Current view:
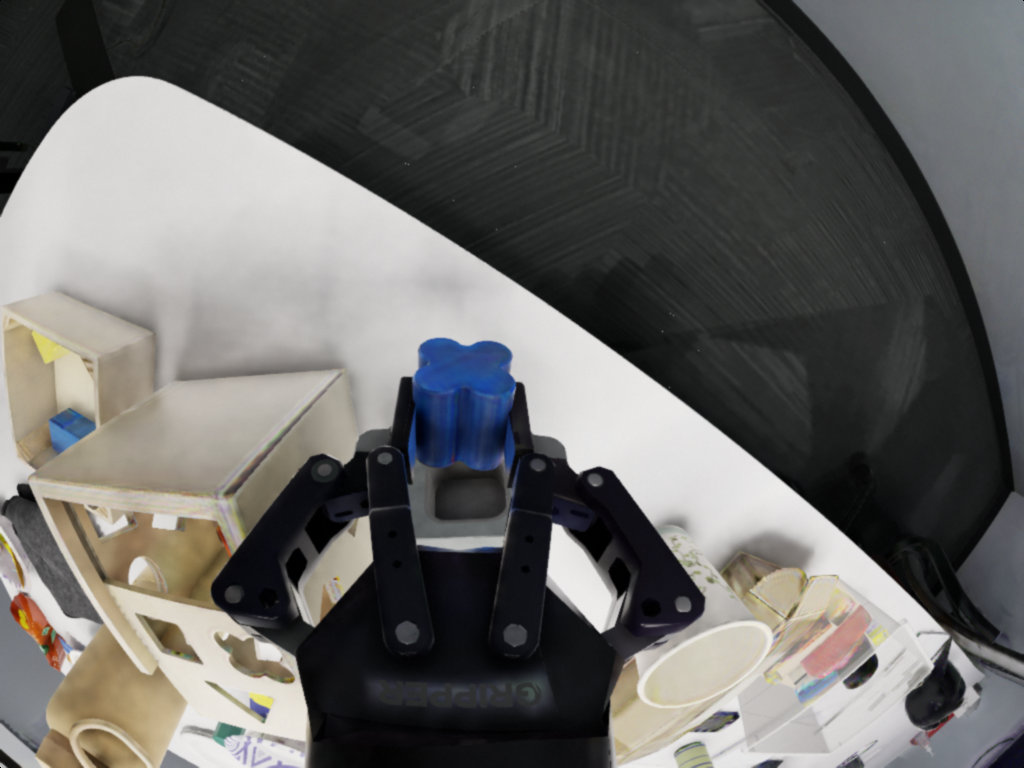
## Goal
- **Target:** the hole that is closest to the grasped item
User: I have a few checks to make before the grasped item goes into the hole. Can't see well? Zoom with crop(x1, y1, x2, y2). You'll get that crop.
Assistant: crop(330, 300, 620, 590)
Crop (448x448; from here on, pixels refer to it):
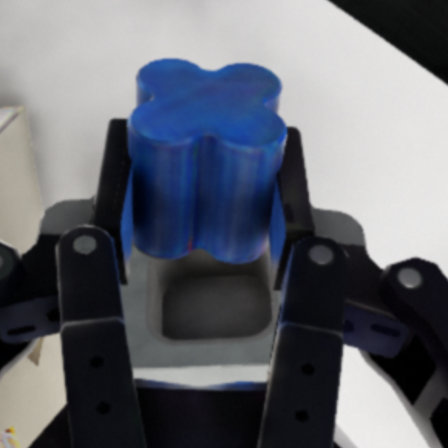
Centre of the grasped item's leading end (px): (200, 216)
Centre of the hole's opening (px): (211, 289)
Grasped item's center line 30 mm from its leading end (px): (205, 130)
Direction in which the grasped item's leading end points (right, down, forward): [-0.12, 0.78, 0.61]
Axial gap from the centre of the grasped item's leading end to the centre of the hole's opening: 34 mm
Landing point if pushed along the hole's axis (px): (211, 283)
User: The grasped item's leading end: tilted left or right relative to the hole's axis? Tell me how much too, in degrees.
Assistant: Left, 9 degrees
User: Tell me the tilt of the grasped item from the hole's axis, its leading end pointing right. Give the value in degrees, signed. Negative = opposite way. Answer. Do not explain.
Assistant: -9
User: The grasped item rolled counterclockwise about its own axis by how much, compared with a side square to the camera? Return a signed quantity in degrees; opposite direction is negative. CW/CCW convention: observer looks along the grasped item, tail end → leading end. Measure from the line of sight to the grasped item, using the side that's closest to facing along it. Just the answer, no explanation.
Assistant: 1
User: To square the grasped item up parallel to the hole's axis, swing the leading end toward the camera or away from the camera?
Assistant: Away
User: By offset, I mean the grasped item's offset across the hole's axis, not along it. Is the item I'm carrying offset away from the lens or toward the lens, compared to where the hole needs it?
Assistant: It's offset away from the lens.
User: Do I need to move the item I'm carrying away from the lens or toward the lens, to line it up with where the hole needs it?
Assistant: I need to move it toward the lens.
